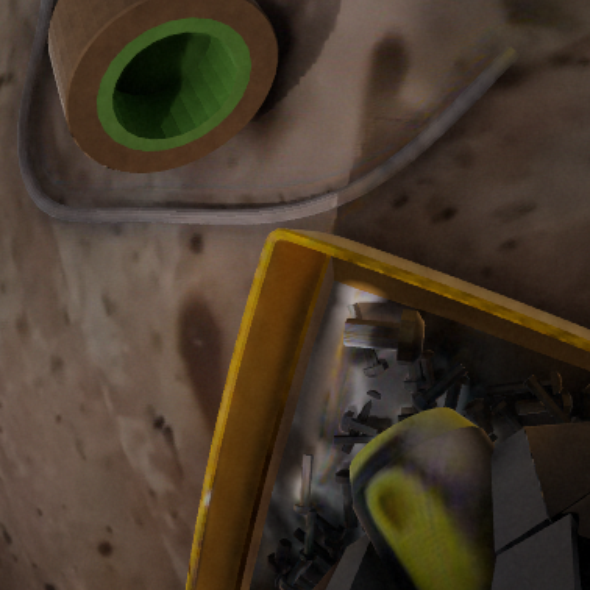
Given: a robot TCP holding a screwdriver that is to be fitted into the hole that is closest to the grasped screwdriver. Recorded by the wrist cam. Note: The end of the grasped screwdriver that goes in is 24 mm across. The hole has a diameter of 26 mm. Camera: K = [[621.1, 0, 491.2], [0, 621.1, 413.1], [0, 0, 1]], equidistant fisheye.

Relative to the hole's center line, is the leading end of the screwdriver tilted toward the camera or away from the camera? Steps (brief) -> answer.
If it were straight, the screwdriver would be seen about 76° from end-on
It's seen about 71° from end-on
Its back end leans 76 - 71 = 5° toward the camera, so its leading end points away from the camera
So: Away
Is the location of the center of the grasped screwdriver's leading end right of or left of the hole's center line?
Right
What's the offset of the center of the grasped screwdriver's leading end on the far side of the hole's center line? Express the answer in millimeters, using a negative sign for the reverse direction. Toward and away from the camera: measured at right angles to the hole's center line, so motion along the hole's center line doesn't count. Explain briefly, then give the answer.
Leading end at (398, 435), hole at (175, 88)
Gap along the axis ≈ 80.4 mm
Pushed straight in, it lands at (213, 119)
Its miss has a component of 46.2 px away from the camera
Scale that way ≈ 3.47 px/mm
Offset = 46.2 / 3.47 = 13.3 mm
So: 13.3
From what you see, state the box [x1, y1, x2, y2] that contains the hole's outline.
[112, 32, 236, 139]
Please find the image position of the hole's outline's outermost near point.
(151, 42)
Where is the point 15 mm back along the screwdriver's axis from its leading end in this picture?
(446, 515)
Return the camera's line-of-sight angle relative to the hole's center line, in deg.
39
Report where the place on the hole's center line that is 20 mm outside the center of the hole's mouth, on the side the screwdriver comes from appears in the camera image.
(205, 147)
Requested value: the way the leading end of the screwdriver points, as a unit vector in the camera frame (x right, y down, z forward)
[-0.53, -0.80, 0.28]
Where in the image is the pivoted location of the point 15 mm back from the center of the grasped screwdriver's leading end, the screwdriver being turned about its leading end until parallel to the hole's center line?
(449, 515)
